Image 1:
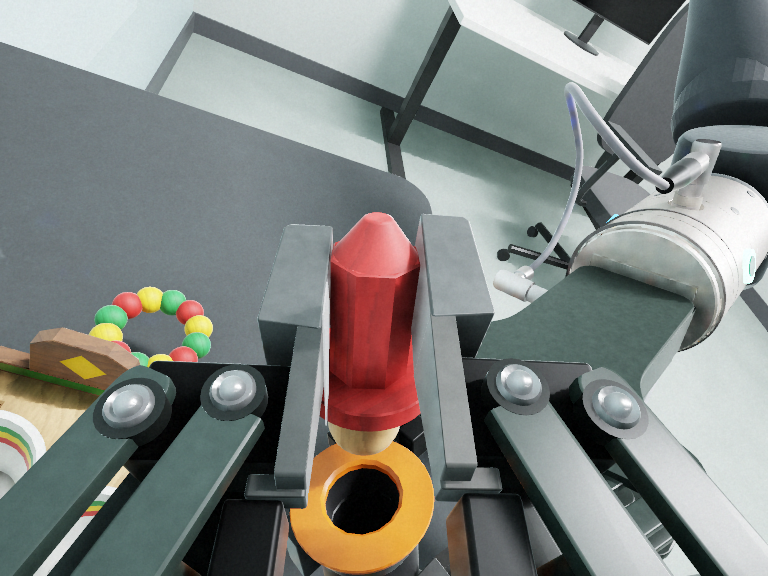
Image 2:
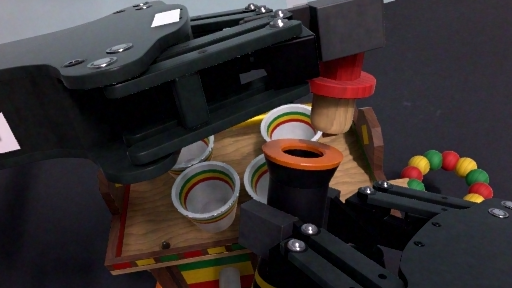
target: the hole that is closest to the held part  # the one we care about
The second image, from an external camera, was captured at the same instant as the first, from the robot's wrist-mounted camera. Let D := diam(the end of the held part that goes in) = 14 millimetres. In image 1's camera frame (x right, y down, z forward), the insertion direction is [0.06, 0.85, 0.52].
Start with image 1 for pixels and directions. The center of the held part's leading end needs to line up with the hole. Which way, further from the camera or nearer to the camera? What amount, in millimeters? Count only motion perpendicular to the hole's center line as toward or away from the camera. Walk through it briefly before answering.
Image 1: leading end at [363, 429], hole at [361, 494]
Image 2: leading end at [329, 126], hole at [302, 150]
Let g be the gap along the axis, d the offset away from image 1's camera, and s the offset to the right in image 1
s ≈ 2.0 mm
In image 1 it looks 11.5 mm out along the axis: 0.56 g + 0.83 d - 0.02 s = 11.5
In image 2 it looks 9.0 mm out along the axis: 0.95 g + 0.13 d - 0.27 s = 9.0
Solving: g = 9.0 mm, d = 7.9 mm
Answer: nearer, 7.9 mm
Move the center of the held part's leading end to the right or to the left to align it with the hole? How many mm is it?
left, 2.0 mm
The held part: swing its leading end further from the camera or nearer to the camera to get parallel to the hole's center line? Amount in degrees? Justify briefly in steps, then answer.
Leading end at [363, 429]
30 mm back along its center line: [372, 305]
If it were straight, that would be at [347, 302]
The difference has a component of 5.3 px nearer to the camera
At about 3.37 px/mm, that's 5.3 / 3.37 = 1.6 mm
Its back end leans asin(1.6 / 30) = 3° that way, so its leading end points further from the camera
Answer: nearer, 3°
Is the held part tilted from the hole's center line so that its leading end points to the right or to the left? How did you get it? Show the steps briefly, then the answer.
Leading end at [363, 429]
30 mm back along its center line: [372, 305]
If it were straight, that would be at [347, 302]
The difference has a component of 23.5 px to the right
At about 6.19 px/mm, that's 23.5 / 6.19 = 3.8 mm
Its back end leans asin(3.8 / 30) = 7° that way, so its leading end points to the left
Answer: left
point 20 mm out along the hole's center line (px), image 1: [351, 422]
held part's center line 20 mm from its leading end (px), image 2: [338, 68]
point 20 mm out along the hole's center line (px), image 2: [309, 92]
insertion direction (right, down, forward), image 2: [-0.08, 0.95, 0.30]
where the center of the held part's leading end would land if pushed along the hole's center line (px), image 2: [326, 151]
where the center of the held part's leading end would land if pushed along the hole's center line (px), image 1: [367, 458]
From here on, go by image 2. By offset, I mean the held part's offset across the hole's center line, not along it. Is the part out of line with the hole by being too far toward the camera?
No
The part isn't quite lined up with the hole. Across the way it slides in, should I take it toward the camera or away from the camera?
toward
